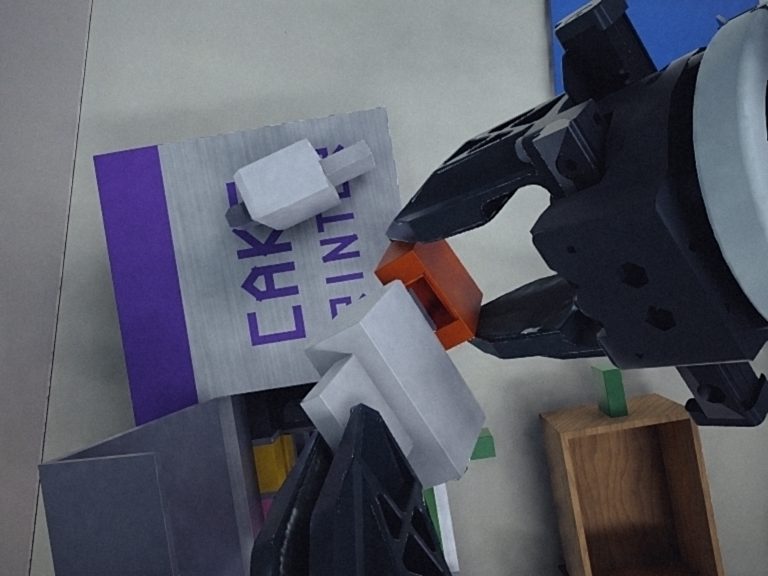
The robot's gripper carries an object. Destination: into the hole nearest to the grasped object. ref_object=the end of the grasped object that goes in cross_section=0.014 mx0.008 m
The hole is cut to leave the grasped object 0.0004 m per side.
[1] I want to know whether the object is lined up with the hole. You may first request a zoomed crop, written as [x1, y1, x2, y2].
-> [280, 210, 520, 450]
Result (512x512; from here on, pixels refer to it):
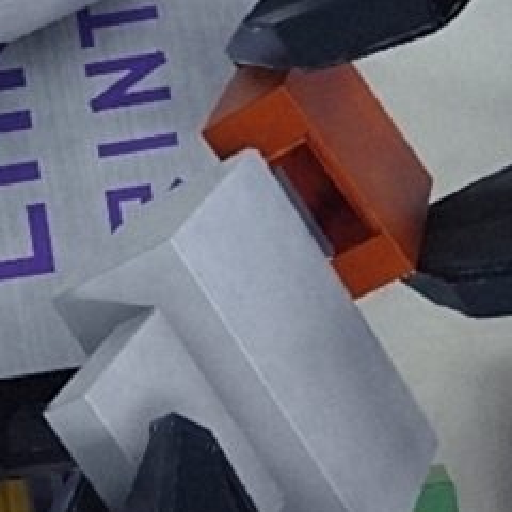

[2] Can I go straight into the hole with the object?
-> Not yet. Tilt the object's back end 8° right, pivoting on its leading end. Move the object 2 mm right. Then push it straight in.

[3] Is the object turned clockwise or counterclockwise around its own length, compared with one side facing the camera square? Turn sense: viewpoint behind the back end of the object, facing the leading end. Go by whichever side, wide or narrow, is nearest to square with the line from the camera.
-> clockwise

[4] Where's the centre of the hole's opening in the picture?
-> (308, 201)

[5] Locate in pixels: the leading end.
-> (289, 211)

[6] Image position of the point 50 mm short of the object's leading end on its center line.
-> (139, 412)

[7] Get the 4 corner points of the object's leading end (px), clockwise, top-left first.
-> (245, 182), (284, 162), (334, 241), (295, 259)

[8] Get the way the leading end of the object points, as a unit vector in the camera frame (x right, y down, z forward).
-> [0.35, -0.38, 0.85]

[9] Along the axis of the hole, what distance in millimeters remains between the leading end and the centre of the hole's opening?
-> 4 mm

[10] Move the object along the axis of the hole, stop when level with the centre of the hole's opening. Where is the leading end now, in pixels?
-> (295, 198)
